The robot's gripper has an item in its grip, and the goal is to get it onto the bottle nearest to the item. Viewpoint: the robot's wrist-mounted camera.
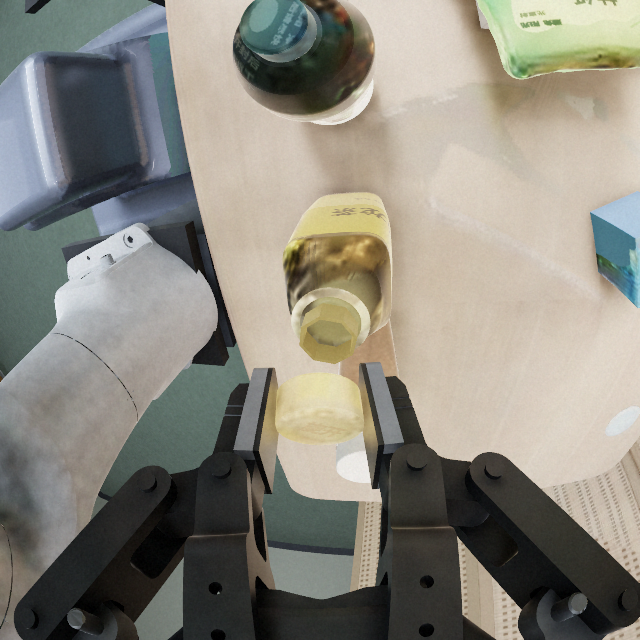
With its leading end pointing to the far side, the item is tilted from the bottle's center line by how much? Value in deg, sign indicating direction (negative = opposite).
-10

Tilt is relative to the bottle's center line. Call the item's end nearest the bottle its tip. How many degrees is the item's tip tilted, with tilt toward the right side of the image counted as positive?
-10°

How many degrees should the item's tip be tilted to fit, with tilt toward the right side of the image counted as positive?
10°

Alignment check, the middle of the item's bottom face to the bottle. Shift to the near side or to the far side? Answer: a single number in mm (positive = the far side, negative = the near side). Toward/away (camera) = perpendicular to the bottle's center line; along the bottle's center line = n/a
-3.2

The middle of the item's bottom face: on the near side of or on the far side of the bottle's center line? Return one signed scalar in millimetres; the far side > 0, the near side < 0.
+3.2

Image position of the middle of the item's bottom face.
[318, 394]

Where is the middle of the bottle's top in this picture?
[327, 341]

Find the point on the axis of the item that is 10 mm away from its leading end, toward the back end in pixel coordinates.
[318, 419]

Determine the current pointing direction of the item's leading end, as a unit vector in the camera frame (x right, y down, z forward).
[-0.01, -0.71, 0.70]

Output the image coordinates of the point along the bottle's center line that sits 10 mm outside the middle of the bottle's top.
[324, 357]

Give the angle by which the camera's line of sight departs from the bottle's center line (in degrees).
38°

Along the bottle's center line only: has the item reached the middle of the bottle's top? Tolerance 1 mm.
No

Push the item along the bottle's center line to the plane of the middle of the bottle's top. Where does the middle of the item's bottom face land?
[327, 347]

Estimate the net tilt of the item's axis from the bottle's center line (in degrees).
15°
